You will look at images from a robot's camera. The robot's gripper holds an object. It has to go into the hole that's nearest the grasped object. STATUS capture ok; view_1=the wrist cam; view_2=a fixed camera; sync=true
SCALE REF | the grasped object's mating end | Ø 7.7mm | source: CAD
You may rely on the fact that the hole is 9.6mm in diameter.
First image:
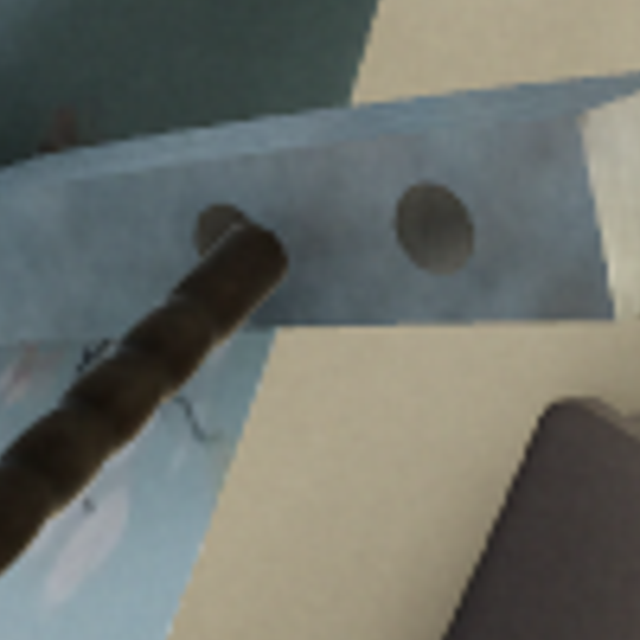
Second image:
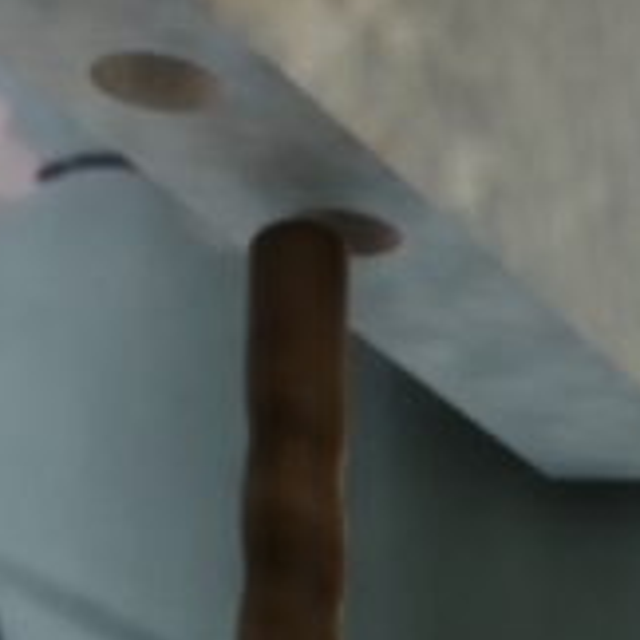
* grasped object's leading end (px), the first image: [259, 252]
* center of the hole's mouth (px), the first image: [228, 245]
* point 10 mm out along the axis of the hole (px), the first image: [175, 266]
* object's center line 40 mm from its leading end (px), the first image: [82, 430]
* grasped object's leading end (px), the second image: [298, 241]
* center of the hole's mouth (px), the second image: [341, 232]
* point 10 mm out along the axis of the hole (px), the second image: [325, 351]
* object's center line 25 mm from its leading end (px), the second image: [291, 538]
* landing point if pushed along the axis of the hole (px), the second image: [304, 198]
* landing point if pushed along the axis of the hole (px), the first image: [277, 245]

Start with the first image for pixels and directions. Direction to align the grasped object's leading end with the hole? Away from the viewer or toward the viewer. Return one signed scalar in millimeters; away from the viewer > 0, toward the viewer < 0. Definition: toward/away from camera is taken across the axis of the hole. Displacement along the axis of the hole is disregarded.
7

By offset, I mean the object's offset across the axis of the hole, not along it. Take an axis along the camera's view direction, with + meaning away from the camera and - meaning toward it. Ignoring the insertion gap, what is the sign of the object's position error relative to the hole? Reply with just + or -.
-

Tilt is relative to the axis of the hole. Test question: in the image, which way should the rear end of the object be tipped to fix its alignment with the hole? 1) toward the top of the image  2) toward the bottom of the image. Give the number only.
1

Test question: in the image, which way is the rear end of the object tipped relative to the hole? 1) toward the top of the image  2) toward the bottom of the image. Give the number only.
2

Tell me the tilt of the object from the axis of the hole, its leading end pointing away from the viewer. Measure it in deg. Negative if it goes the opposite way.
5

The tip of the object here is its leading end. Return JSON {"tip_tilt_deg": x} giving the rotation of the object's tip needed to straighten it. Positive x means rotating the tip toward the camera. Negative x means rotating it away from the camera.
{"tip_tilt_deg": 5}
